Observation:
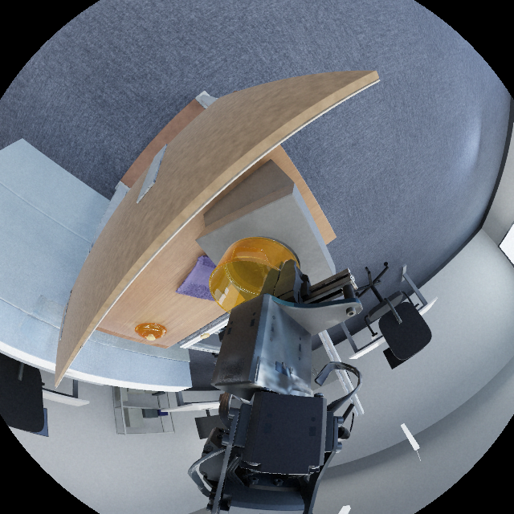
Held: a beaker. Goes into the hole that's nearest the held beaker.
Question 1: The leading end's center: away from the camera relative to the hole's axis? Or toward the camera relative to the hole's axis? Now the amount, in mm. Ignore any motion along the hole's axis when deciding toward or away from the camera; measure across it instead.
toward, 18.4 mm
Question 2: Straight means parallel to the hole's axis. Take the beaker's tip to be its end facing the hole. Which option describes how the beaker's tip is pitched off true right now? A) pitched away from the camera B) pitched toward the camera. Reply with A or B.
A
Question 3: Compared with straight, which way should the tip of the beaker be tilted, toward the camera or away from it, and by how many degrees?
Toward the camera, 1.9°
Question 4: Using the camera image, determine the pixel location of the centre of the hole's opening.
[265, 265]
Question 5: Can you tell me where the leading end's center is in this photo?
[261, 269]
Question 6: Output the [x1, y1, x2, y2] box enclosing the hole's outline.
[232, 236, 300, 289]
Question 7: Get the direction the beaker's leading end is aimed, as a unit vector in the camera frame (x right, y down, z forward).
[0.21, -0.59, 0.78]
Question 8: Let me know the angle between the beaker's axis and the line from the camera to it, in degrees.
41.9°
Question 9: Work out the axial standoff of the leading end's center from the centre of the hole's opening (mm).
26.8 mm
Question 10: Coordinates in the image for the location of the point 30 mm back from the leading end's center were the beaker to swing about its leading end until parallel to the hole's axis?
[254, 290]
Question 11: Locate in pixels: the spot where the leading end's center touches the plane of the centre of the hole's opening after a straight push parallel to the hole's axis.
[265, 253]
